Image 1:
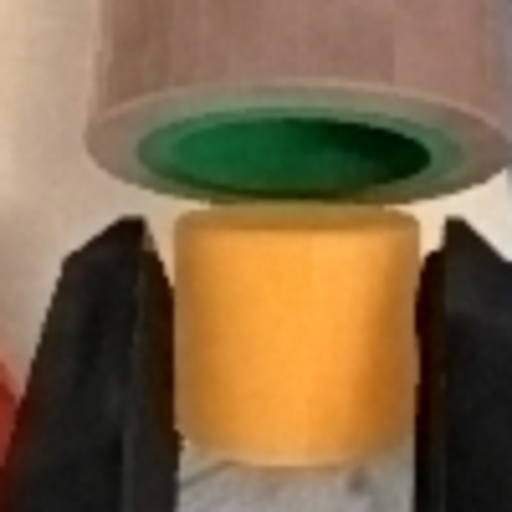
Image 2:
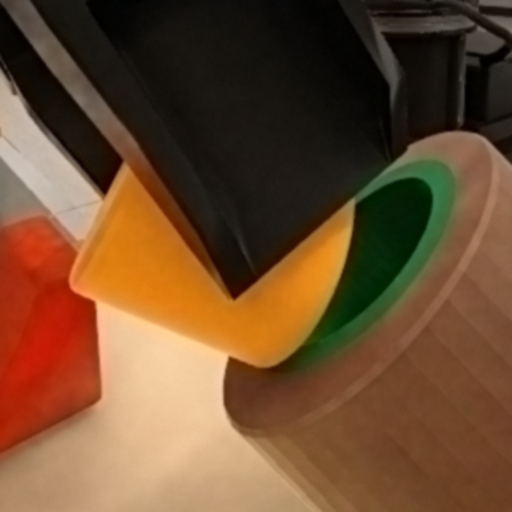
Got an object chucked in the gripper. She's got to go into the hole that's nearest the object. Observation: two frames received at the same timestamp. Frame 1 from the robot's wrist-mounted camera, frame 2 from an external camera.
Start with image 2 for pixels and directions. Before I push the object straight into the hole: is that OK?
Not yet. Swing the object's rear end 20 degrees to the right and 6 degrees away from the viewer, pivoting on its leading end. Shift the object 0.47 cm to the right and 0.08 cm away from the viewer. Then guide it straight in.
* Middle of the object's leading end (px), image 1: [296, 213]
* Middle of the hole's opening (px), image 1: [299, 159]
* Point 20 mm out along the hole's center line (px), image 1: [296, 345]
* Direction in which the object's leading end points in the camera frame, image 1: [0.00, -0.99, -0.14]
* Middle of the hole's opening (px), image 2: [349, 255]
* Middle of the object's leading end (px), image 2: [300, 258]
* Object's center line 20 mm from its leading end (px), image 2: [157, 193]
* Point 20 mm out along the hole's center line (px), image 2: [243, 144]
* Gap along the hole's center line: 0.48 cm
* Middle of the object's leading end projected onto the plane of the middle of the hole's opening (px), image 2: [326, 285]
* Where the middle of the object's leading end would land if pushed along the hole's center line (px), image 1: [297, 172]
